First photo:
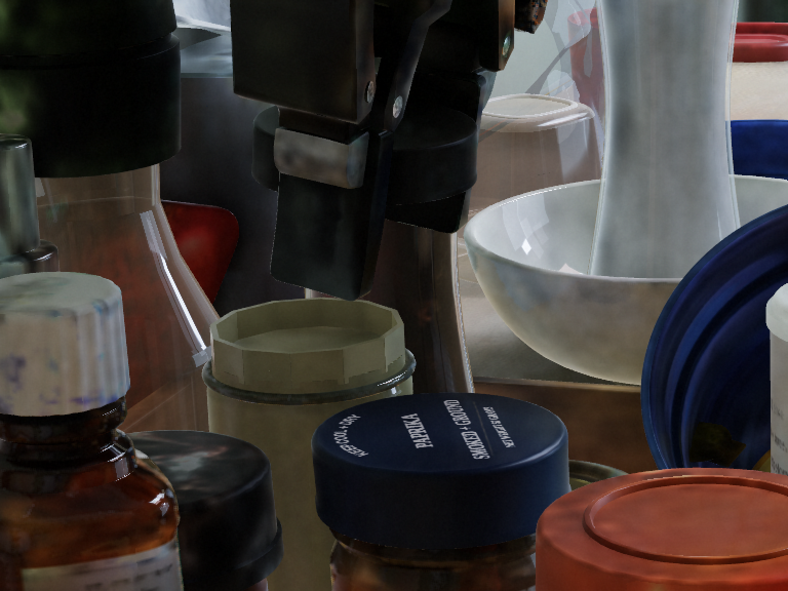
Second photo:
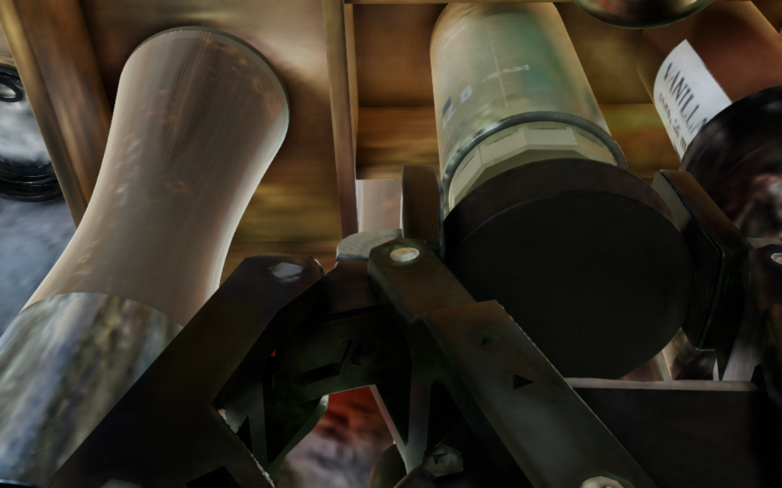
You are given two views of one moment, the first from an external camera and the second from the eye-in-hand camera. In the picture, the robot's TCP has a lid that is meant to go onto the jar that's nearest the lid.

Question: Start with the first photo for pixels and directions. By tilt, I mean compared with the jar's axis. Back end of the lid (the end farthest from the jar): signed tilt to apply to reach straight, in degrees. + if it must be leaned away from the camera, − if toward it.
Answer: 2°
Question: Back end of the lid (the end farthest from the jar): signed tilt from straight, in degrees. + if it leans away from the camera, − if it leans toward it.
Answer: -2°
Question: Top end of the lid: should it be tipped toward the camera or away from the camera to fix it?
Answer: away
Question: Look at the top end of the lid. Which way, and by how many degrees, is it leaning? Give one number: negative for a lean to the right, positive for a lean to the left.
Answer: -4°
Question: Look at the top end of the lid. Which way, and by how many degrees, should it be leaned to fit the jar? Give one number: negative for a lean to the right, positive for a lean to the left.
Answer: +4°
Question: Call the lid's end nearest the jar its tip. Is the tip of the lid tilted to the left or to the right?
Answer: The tip is tilted to the left.
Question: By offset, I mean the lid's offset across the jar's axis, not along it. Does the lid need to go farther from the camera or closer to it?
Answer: Farther from the camera, by 1.6 mm.
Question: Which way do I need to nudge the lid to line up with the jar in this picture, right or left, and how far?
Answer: Left, 14.5 mm
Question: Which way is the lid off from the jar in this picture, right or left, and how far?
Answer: Right, 14.5 mm
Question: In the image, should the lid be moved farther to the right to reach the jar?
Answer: No
